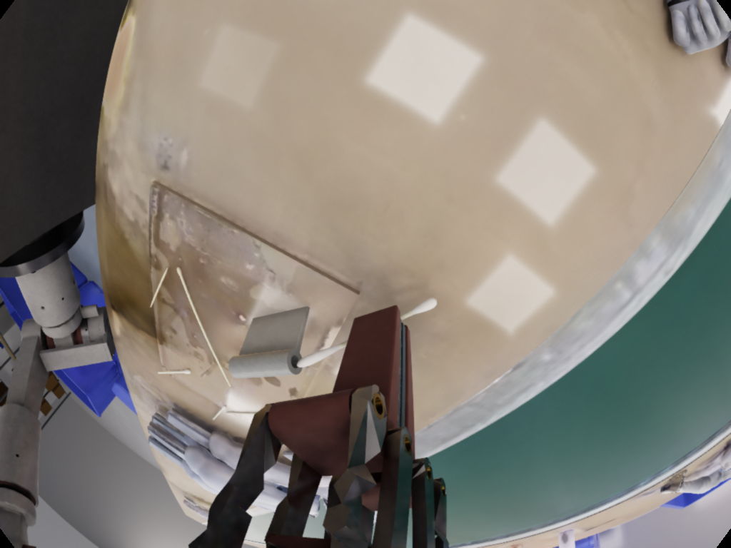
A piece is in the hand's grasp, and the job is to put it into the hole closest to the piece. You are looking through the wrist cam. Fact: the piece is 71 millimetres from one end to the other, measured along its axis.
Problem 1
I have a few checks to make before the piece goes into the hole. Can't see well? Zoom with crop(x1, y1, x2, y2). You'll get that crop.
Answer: crop(270, 310, 370, 410)
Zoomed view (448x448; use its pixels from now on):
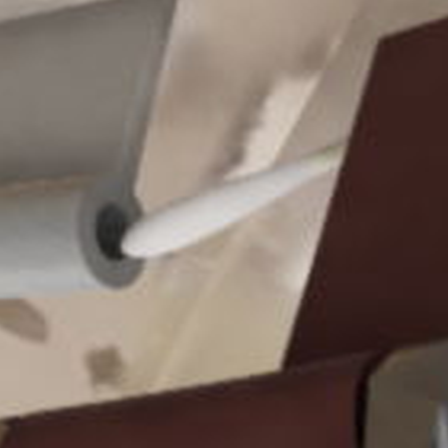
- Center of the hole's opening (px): x=113, y=232
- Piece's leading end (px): x=122, y=248
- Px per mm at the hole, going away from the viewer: 5.7
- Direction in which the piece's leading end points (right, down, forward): [-0.90, 0.44, 0.04]
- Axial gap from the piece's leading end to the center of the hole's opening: 0.3 mm
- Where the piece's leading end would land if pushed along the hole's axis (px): x=120, y=248
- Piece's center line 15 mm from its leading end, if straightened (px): x=242, y=235
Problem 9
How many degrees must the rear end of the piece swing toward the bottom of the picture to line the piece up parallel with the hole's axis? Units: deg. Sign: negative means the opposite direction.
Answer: 16
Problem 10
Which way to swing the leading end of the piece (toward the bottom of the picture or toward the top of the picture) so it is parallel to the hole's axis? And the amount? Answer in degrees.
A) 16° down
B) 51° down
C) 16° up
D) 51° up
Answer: C
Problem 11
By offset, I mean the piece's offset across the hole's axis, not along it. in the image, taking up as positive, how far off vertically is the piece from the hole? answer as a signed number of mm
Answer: -1.8 mm
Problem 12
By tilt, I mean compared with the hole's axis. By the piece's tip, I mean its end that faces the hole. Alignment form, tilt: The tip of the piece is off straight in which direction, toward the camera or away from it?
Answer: The tip is off straight by 15° toward the camera.
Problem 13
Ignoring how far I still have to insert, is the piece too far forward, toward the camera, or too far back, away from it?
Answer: It's too far back.
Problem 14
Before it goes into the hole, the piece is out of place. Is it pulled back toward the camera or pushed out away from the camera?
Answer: Pushed out
